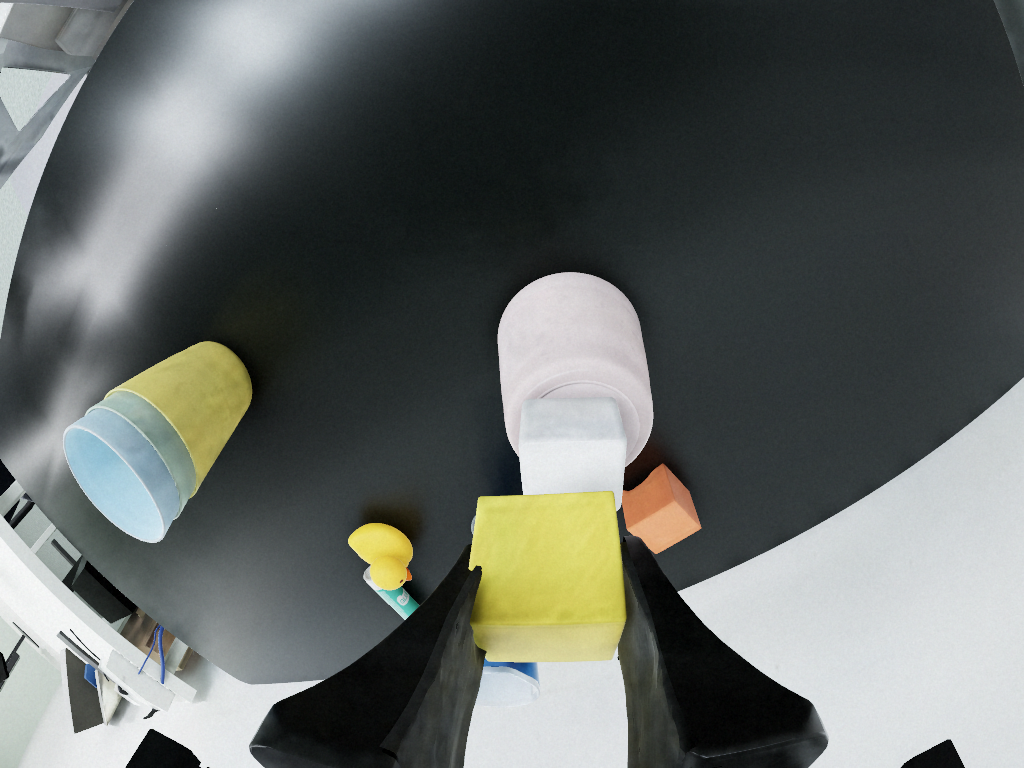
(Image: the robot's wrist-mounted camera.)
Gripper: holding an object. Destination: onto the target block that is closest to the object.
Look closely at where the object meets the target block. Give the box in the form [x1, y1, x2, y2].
[450, 320, 780, 650]
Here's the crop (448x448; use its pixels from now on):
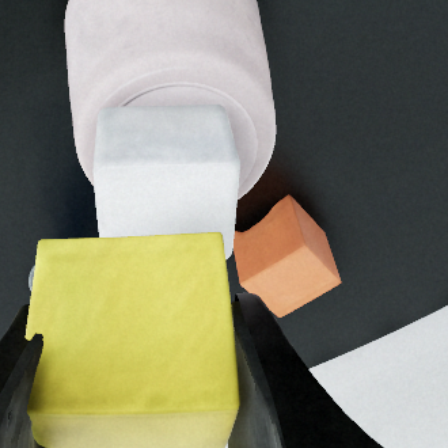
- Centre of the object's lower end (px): (133, 282)
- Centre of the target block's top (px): (167, 219)
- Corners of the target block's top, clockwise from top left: (93, 168), (240, 163), (230, 263), (102, 267)
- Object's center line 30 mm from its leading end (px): (131, 422)
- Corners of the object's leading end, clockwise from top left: (36, 235), (223, 229), (213, 319), (62, 322)
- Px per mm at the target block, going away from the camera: 3.1
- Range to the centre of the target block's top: 14.7 cm
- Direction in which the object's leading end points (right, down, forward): [0.06, -0.65, 0.76]
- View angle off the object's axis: 59 degrees
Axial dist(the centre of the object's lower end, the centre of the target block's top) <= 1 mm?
No
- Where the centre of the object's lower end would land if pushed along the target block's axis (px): (133, 207)
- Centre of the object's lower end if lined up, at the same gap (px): (171, 294)
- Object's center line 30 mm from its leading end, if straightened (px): (132, 408)
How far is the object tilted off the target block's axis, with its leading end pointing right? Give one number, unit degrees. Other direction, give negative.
1
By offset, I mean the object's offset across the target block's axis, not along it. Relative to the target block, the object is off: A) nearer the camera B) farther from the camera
A
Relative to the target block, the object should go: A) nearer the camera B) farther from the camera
B
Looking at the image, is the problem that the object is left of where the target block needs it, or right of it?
It's left of it.
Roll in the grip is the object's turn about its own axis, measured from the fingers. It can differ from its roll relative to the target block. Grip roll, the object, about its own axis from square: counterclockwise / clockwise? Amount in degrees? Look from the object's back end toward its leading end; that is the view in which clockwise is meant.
Counterclockwise, 1 degree
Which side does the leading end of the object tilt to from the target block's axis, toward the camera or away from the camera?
Toward
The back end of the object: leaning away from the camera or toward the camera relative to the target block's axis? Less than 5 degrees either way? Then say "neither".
Away
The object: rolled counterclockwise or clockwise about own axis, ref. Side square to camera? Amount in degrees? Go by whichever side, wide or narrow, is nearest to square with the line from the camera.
Counterclockwise, 3 degrees
